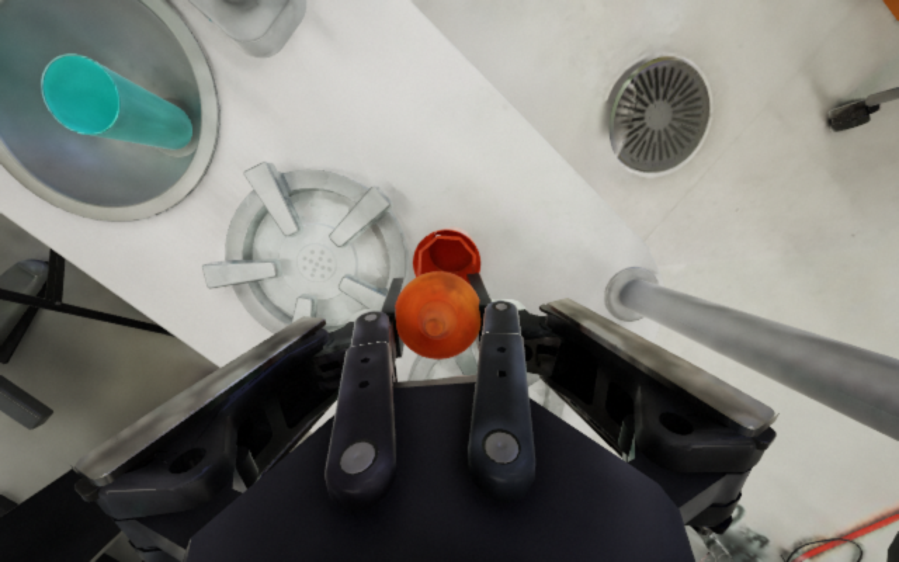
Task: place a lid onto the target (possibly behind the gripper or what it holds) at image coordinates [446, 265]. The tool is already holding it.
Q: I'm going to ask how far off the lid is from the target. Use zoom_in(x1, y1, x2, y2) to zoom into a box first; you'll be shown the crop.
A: zoom_in(310, 180, 520, 390)
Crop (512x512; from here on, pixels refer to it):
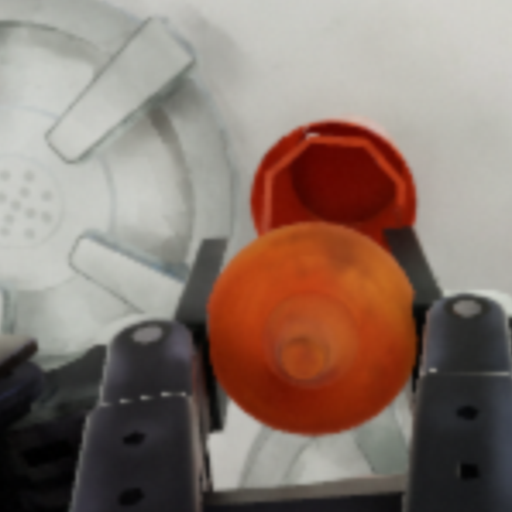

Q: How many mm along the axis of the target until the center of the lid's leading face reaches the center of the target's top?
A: Unclear when looking along the axis: about 15 to 31 mm. A look from the side would settle it.

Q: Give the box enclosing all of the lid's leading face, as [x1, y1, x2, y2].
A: [205, 223, 419, 433]

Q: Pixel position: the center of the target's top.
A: (333, 207)

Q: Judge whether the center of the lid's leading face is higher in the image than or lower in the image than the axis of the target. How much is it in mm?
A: 16.6 mm lower

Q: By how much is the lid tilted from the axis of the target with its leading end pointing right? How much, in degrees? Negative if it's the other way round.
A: -1

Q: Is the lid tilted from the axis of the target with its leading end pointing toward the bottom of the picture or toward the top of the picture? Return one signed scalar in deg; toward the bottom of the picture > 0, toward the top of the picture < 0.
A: 10

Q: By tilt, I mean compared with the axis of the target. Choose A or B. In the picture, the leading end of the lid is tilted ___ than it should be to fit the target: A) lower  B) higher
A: A

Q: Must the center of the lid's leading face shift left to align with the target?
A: no

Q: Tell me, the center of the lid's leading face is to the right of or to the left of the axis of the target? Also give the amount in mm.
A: 4.0 mm left

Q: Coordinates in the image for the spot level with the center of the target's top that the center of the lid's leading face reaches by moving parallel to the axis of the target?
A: (313, 289)

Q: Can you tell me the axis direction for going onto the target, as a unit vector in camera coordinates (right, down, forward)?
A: [-0.03, -0.19, 0.98]

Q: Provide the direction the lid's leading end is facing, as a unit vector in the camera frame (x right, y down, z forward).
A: [-0.04, -0.02, 1.00]

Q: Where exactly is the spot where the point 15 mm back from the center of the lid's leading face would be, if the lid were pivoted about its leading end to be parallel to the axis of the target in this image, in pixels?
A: (312, 359)

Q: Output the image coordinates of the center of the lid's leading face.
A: (313, 328)

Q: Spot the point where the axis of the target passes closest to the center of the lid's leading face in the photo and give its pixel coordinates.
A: (337, 229)

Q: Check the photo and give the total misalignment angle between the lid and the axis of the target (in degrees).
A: 10
